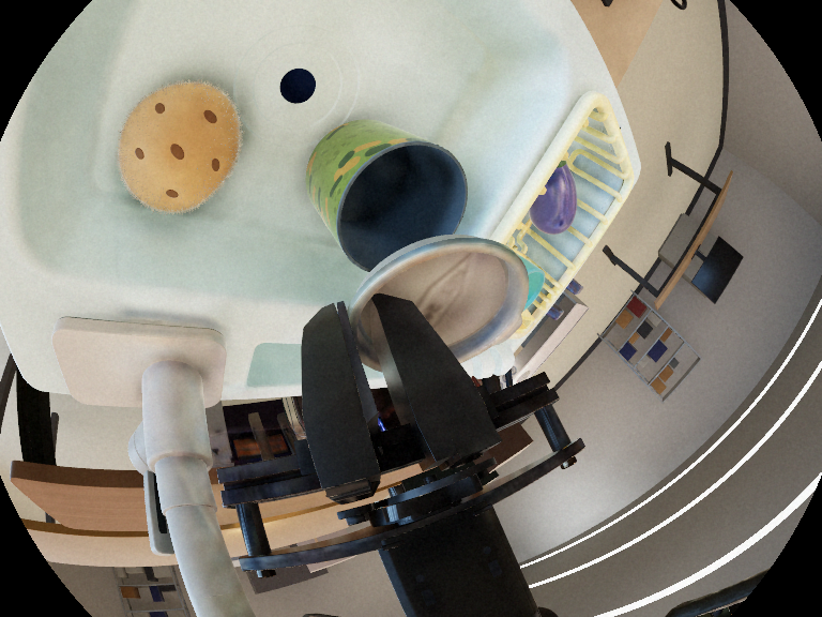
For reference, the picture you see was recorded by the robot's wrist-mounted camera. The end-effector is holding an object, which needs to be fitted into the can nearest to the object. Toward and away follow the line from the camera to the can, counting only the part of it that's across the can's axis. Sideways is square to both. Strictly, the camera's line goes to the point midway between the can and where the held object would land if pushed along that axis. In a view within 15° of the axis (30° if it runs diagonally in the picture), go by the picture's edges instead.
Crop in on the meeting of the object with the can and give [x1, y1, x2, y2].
[190, 130, 520, 460]
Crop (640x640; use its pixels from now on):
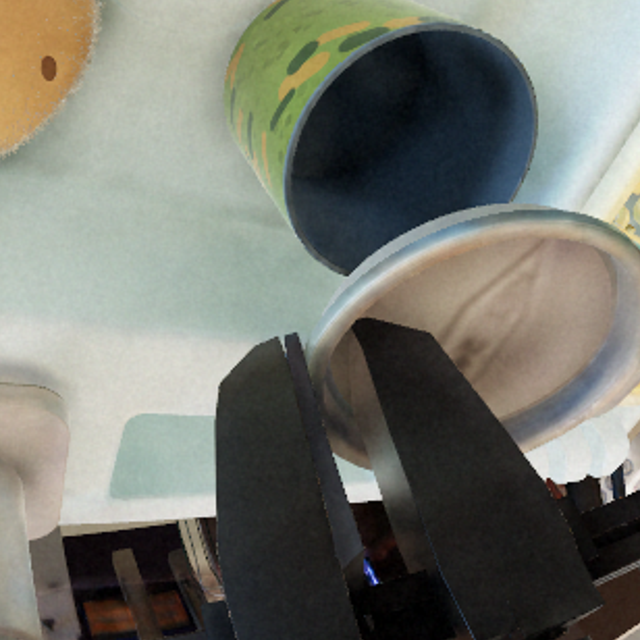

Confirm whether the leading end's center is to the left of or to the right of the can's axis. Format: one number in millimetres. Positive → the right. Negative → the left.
-16.6

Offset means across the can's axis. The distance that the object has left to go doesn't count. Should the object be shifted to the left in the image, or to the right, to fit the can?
It should be shifted to the right.

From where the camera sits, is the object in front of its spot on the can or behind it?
behind

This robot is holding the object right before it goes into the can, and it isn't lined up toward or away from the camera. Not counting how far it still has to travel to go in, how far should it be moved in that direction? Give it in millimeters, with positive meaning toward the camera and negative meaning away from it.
+4.4 mm

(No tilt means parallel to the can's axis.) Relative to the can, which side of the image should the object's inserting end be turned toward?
Left

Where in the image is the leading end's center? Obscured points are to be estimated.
(476, 337)

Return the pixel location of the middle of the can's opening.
(423, 163)

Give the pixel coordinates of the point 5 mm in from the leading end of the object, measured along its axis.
(486, 357)

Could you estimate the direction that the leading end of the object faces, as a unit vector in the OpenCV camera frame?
[-0.27, -0.72, 0.63]

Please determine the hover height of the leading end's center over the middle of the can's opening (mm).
39.6

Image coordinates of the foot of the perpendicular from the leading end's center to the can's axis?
(534, 262)

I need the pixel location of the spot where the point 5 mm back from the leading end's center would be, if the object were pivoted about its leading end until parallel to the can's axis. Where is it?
(492, 355)

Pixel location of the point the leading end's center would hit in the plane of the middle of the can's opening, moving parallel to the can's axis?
(380, 226)
